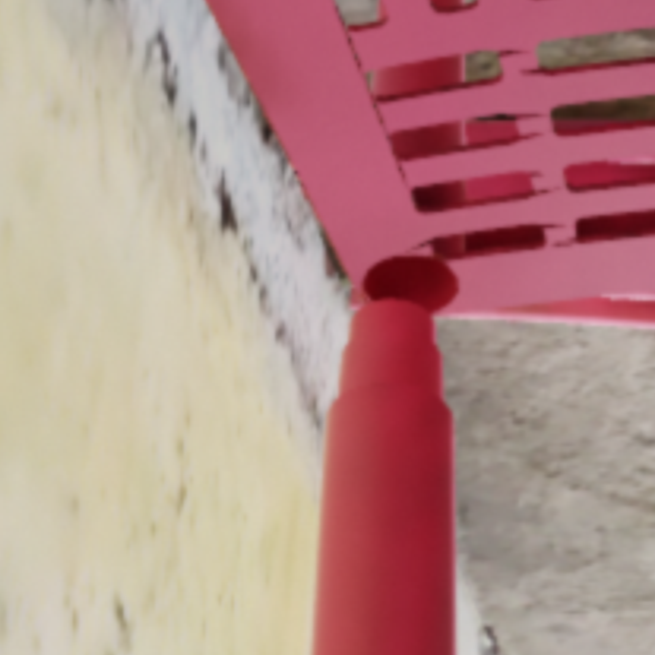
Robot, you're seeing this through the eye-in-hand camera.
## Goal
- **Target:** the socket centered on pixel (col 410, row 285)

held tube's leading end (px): (392, 328)
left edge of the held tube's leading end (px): (348, 327)
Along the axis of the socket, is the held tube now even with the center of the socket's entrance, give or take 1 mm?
no
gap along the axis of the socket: 20 mm
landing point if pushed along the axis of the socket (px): (395, 257)
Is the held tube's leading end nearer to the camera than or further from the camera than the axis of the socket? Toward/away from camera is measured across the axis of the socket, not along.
nearer
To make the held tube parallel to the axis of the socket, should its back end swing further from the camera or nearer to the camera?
further
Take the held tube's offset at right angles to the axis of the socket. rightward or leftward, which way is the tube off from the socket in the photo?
leftward
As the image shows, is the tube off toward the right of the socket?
No
